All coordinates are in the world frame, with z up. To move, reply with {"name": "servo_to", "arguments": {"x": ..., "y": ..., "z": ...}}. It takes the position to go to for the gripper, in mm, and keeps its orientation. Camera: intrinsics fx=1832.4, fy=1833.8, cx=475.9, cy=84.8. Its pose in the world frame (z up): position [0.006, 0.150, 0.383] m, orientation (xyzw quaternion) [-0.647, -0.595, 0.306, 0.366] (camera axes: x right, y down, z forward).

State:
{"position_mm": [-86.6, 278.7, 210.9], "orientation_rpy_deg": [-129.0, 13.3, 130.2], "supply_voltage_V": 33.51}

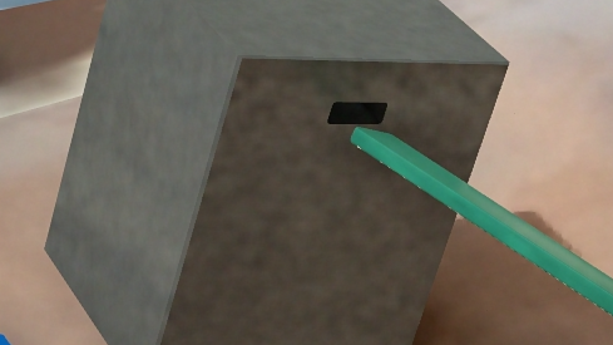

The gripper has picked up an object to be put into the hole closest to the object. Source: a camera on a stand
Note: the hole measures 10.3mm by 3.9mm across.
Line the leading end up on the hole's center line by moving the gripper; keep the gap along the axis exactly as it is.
{"name": "servo_to", "arguments": {"x": -86.8, "y": 279.0, "z": 212.7}}

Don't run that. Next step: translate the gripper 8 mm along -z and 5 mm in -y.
{"name": "servo_to", "arguments": {"x": -86.6, "y": 273.7, "z": 202.9}}
